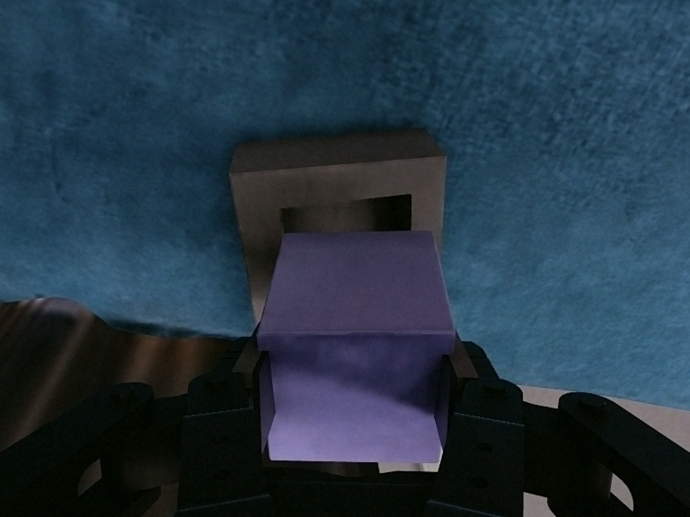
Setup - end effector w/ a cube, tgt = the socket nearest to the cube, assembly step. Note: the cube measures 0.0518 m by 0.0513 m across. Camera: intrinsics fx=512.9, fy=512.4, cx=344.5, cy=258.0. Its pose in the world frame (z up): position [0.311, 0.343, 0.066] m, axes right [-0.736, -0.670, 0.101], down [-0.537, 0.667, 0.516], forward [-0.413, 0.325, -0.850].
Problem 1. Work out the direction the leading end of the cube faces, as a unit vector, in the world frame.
[-0.09, -0.11, -0.99]
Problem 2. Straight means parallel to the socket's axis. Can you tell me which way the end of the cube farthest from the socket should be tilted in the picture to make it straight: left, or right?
Right
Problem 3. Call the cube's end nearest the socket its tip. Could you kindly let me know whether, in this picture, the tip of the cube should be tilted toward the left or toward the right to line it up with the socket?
The tip should be tilted toward the left.
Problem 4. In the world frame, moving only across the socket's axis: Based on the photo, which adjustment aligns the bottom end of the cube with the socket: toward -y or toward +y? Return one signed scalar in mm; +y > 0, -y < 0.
+4.4
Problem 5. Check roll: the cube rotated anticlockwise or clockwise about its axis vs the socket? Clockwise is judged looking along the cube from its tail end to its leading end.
clockwise
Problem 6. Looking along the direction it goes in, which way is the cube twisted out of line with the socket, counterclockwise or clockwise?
It's twisted 2° clockwise out of line.
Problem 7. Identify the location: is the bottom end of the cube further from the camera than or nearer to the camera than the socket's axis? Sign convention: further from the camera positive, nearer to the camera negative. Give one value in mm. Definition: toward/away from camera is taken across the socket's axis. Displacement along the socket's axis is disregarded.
-5.9
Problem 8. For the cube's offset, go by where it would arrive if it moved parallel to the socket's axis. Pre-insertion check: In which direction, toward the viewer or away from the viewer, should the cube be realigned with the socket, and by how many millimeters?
Away from the viewer, 5.9 mm
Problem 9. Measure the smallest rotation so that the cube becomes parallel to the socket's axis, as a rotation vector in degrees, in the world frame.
[6, -5, 0]
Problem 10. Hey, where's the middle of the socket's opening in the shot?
[347, 258]
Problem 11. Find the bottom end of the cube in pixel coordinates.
[356, 292]
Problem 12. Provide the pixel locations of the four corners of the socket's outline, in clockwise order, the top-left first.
[275, 206], [411, 194], [409, 304], [289, 316]
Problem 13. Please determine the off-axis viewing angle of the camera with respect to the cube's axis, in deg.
36
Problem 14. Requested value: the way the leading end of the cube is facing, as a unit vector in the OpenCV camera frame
[0.04, -0.53, 0.84]
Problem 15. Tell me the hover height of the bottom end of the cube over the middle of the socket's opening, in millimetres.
33.0
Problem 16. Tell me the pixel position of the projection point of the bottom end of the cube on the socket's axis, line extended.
[356, 305]
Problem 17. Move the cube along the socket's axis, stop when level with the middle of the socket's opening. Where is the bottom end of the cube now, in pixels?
[347, 246]
